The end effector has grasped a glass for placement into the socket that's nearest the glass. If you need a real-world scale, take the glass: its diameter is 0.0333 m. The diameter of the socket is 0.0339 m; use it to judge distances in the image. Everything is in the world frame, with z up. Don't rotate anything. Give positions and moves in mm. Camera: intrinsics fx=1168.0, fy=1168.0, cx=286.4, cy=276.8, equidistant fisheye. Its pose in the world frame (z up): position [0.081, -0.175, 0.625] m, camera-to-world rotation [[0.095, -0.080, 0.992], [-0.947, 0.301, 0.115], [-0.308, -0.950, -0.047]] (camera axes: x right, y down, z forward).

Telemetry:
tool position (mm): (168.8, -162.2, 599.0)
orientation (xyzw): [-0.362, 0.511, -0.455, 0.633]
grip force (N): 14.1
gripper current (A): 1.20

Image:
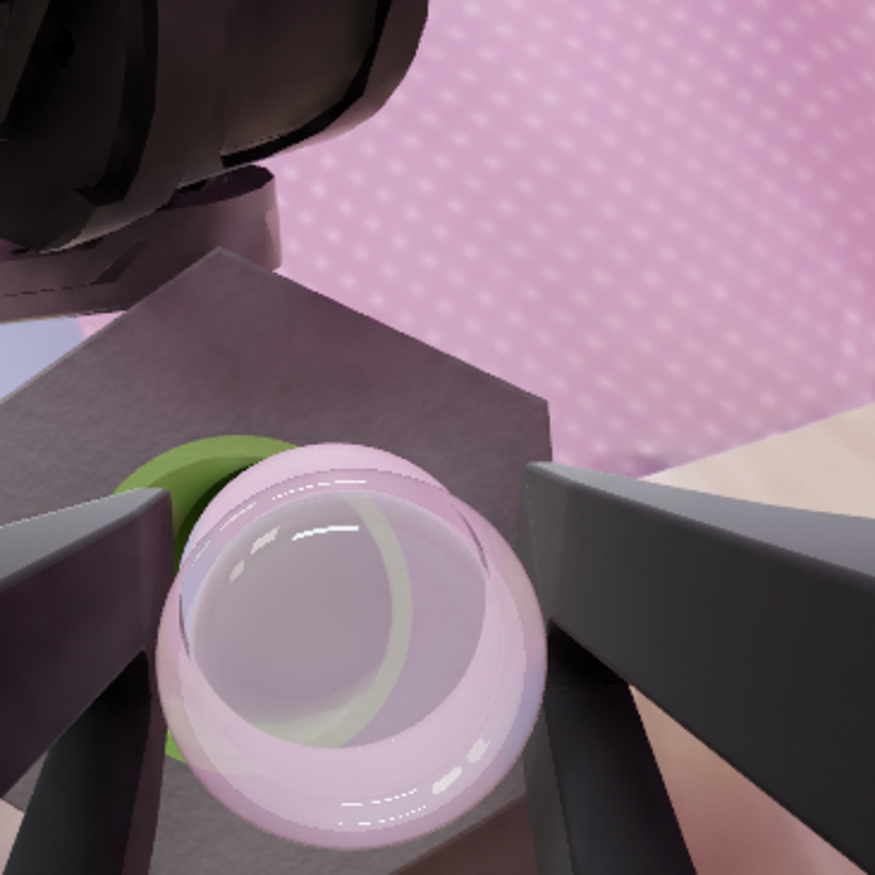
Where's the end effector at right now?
(168.8, -162.2, 599.0)
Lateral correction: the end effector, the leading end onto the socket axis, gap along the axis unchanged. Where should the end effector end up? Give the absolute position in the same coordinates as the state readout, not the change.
(169.2, -151.1, 600.6)
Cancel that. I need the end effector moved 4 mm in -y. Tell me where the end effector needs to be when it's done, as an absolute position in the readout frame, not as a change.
(168.8, -166.2, 599.0)
